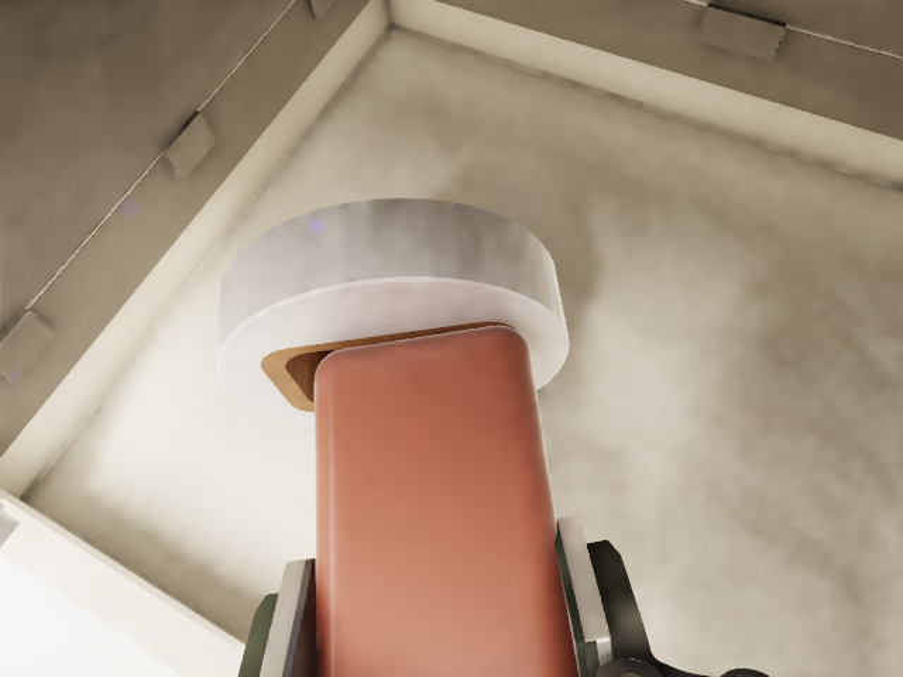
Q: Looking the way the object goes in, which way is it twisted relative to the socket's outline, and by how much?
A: Counterclockwise, 3°

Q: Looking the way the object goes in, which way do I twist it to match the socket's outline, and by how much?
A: Clockwise, 3°

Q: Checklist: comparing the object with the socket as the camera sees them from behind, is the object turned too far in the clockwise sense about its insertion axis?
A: No

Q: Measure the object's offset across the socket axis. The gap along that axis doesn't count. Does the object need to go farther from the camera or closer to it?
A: Farther from the camera, by 13.5 mm.

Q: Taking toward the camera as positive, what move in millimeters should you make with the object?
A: -13.5 mm

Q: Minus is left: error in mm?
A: 8.3 mm

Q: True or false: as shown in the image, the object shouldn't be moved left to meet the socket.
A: False

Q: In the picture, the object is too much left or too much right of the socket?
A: Too much right
